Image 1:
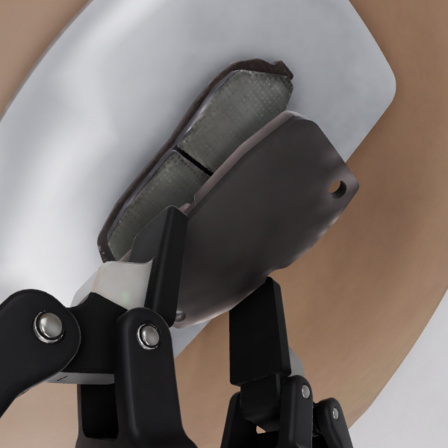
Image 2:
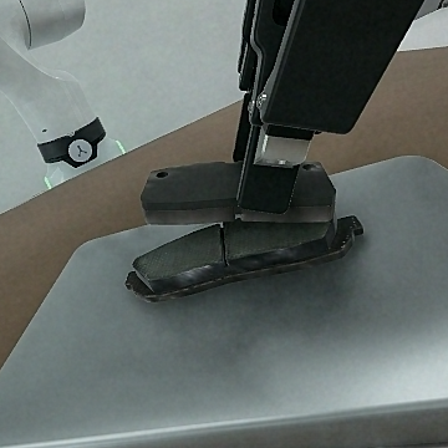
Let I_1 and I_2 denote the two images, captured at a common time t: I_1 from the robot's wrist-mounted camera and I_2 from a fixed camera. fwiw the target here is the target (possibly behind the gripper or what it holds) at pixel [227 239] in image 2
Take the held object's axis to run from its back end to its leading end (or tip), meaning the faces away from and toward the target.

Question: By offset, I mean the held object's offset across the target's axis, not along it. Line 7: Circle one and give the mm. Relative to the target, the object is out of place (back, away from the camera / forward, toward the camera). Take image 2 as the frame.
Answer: Back, away from the camera, 5.7 mm
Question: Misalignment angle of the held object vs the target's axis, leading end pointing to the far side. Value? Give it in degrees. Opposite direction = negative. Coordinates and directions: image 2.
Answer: 5.0
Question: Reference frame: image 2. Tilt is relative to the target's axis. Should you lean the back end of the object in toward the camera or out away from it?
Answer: away
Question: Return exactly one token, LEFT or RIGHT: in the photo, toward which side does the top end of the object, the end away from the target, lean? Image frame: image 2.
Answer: RIGHT
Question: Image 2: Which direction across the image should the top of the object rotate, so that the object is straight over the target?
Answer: Left
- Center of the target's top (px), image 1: (204, 178)
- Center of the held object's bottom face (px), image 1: (215, 213)
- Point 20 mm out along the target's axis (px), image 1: (222, 194)
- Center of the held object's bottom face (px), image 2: (234, 208)
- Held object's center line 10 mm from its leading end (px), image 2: (233, 191)
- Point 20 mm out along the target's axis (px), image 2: (214, 205)
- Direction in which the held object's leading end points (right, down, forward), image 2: [0.13, 0.88, 0.45]
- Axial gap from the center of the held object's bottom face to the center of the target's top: 11.5 mm
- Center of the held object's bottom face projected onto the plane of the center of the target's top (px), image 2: (240, 228)
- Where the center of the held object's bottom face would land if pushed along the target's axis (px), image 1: (205, 203)
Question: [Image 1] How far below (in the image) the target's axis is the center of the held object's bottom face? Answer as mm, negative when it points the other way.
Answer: 9.8
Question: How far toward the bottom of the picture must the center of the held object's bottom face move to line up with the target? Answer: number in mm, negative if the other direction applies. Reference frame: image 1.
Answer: -9.8
